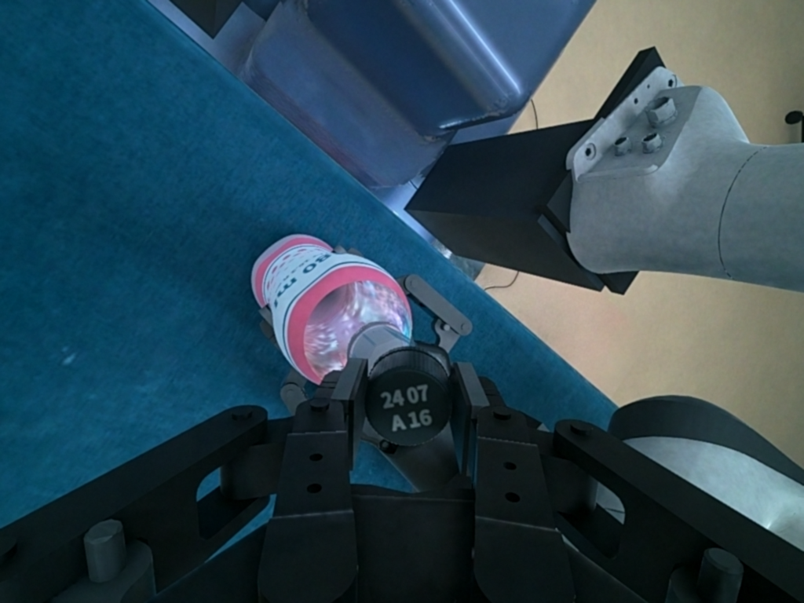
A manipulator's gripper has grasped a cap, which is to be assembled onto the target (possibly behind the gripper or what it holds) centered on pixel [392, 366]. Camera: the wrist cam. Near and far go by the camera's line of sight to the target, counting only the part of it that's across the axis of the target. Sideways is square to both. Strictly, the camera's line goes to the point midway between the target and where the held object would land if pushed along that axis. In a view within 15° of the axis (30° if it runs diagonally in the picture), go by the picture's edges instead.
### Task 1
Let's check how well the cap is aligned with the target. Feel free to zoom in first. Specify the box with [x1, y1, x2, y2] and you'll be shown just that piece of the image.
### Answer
[290, 320, 450, 480]
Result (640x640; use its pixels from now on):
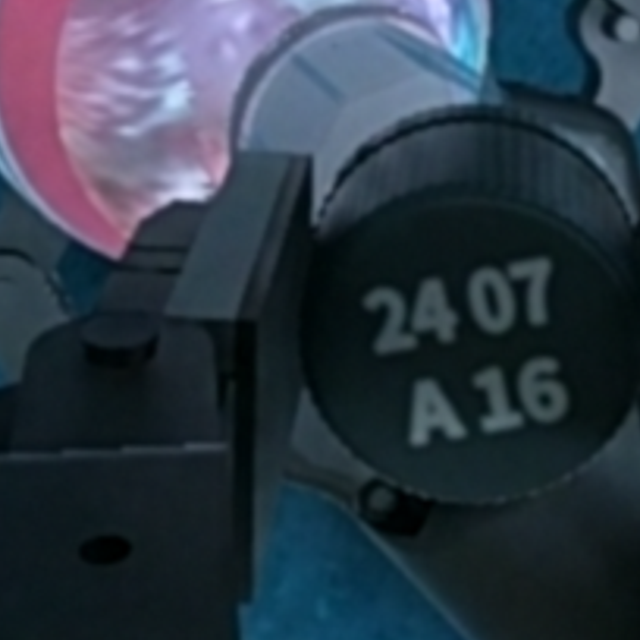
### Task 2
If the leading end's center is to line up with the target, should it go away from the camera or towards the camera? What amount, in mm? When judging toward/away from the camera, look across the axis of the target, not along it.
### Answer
6 mm towards
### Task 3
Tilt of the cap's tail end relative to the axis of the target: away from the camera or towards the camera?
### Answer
towards
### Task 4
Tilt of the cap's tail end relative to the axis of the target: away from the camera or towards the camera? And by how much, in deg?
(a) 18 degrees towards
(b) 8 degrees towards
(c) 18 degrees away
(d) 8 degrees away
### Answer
a
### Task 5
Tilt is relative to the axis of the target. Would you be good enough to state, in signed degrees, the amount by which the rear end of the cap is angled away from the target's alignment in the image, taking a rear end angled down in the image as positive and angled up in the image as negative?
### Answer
+19°
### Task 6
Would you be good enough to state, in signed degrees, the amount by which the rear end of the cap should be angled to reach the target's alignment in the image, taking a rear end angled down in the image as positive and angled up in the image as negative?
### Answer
-19°
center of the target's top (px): (411, 184)
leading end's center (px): (474, 255)
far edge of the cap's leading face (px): (575, 371)
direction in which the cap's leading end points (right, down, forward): [0.02, -0.25, 0.97]
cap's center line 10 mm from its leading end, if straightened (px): (522, 300)
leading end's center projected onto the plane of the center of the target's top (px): (441, 225)
